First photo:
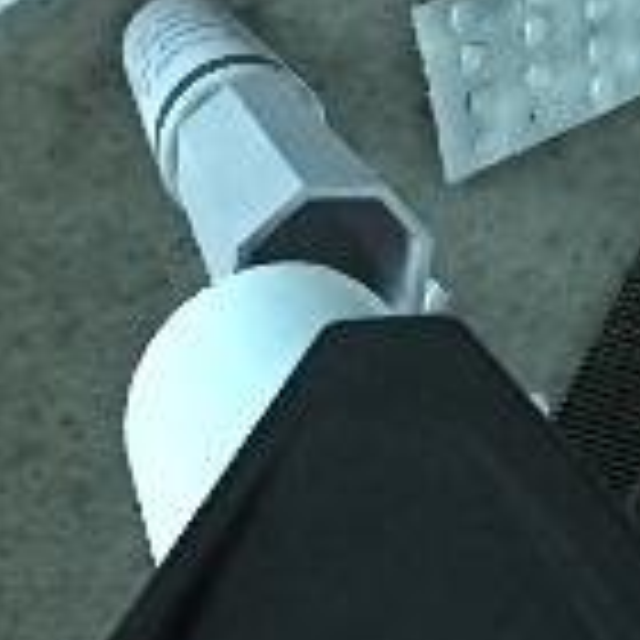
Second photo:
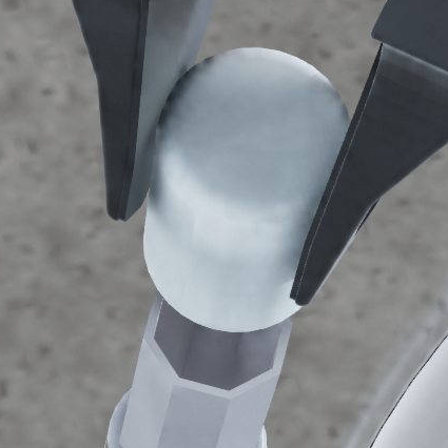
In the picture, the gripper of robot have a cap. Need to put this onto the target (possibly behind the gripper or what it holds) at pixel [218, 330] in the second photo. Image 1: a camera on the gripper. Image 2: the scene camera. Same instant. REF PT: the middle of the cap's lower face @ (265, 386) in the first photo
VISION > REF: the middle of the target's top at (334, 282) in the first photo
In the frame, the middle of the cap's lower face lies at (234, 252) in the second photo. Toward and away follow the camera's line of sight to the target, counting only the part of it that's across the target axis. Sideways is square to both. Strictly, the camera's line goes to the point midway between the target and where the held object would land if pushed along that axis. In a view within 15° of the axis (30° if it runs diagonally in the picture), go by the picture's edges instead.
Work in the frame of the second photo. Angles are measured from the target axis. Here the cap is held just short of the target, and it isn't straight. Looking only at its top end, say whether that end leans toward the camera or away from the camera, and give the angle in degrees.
Toward the camera, 4°
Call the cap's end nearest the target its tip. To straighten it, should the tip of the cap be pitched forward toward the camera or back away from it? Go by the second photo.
The tip should be pitched forward toward the camera.
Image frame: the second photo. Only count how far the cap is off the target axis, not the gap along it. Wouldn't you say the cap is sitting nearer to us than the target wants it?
No
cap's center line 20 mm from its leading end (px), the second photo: (243, 202)
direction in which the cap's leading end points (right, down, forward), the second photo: [-0.12, 0.36, 0.93]
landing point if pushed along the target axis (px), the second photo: (231, 263)
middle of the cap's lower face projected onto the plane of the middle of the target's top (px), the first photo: (255, 363)
